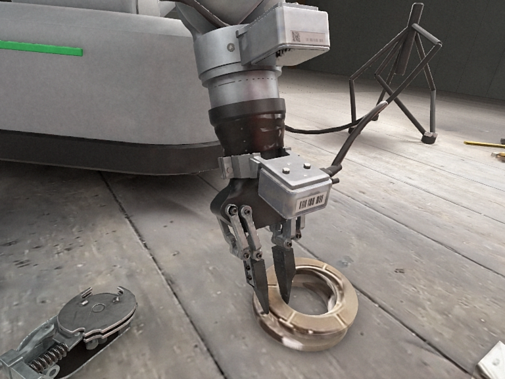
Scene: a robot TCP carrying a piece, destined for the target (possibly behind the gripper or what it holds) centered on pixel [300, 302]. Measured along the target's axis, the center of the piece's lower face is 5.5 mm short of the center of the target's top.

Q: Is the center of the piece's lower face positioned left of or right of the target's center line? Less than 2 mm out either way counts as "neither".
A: Right

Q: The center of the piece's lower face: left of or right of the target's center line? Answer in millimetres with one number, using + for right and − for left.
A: 5.0

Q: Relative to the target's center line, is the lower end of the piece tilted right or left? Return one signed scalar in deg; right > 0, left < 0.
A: 1

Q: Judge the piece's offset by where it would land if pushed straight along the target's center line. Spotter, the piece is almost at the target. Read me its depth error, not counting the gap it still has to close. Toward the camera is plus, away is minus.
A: -7.1 mm

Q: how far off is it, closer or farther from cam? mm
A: farther, 7.1 mm

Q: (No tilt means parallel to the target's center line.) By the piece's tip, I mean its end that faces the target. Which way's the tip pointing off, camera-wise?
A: Away from the camera.

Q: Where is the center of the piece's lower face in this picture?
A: [306, 295]

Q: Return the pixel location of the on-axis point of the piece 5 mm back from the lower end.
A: [307, 291]

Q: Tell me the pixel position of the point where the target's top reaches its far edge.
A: [307, 271]

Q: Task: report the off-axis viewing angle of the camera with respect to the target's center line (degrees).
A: 45 degrees

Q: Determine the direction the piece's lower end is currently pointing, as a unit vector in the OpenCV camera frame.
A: [-0.05, 0.87, 0.49]

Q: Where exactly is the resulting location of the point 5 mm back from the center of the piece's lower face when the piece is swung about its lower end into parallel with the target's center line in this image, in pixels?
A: [307, 291]

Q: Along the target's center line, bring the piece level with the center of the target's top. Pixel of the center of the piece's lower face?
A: [306, 299]
